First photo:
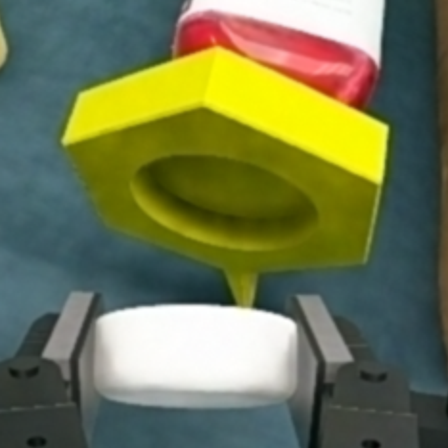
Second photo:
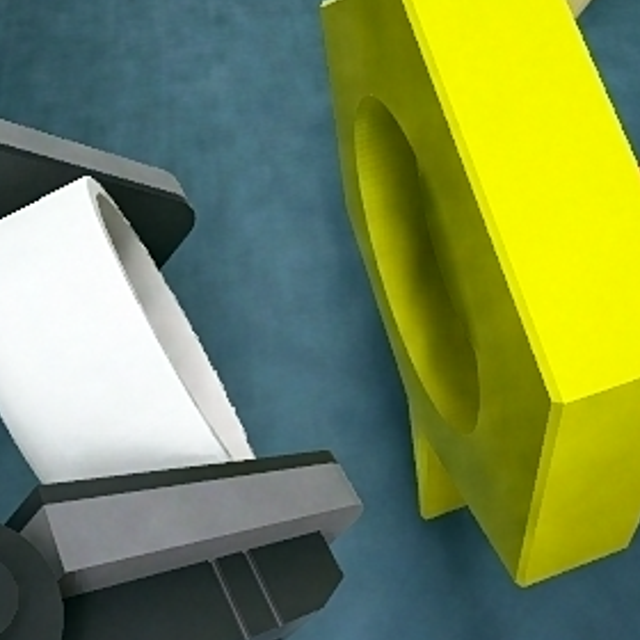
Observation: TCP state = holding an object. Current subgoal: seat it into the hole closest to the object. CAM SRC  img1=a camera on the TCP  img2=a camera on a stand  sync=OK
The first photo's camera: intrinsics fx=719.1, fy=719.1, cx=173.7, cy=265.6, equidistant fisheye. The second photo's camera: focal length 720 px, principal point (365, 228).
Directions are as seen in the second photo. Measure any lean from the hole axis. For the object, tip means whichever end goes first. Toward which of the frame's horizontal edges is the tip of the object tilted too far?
Toward the top edge
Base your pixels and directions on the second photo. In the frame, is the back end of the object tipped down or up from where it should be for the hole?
down
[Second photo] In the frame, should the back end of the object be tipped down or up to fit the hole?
up
